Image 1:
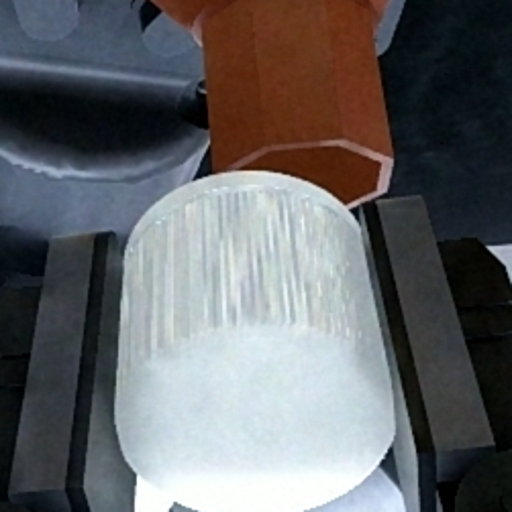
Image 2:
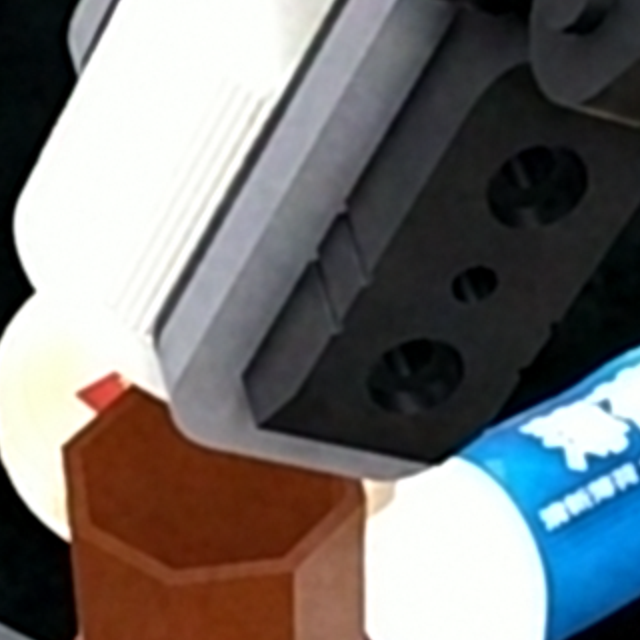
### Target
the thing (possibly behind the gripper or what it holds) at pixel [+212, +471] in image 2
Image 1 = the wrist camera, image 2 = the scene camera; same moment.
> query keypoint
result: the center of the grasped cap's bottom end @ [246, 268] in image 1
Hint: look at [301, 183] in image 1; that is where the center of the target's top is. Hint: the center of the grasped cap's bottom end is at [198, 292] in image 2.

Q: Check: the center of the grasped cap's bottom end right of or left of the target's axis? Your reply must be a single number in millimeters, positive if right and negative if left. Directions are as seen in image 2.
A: -0.3
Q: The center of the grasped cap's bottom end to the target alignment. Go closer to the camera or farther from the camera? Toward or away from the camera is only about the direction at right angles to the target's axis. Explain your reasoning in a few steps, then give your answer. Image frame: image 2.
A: Image 2: leading end at [198, 292], target at [212, 471]
Image 1: leading end at [246, 268], target at [301, 183]
Let g be the gap along the axis, d the offset away from image 2's camera, and s the offset to the right in image 2
s ≈ -0.3 mm
In image 2 it looks 13.1 mm out along the axis: 0.71 g + 0.7 d = 13.1
In image 1 it looks -7.7 mm across the axis (right is positive): -0.99 d + 0.17 s = -7.7
Solving: g = 10.8 mm, d = 7.7 mm
So: closer
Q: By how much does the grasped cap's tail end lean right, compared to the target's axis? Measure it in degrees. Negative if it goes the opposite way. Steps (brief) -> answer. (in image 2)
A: Leading end at [198, 292]
10 mm back along its center line: [258, 188]
If it were straight, that would be at [193, 184]
The difference has a component of 64.5 px right
At about 14.13 px/mm, that's 64.5 / 14.13 = 4.6 mm
Its tail end leans asin(4.6 / 10) = 27° that way, so its leading end points left
So: 27
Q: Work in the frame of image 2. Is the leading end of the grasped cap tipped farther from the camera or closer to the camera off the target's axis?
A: closer
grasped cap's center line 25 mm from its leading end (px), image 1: [257, 430]
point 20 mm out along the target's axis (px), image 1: [320, 339]
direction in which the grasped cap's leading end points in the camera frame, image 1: [-0.02, -0.57, 0.82]
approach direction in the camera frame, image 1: [-0.07, -0.88, 0.47]
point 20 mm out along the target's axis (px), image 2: [202, 263]
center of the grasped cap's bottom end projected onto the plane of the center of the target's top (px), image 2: [204, 399]
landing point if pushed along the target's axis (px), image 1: [238, 187]
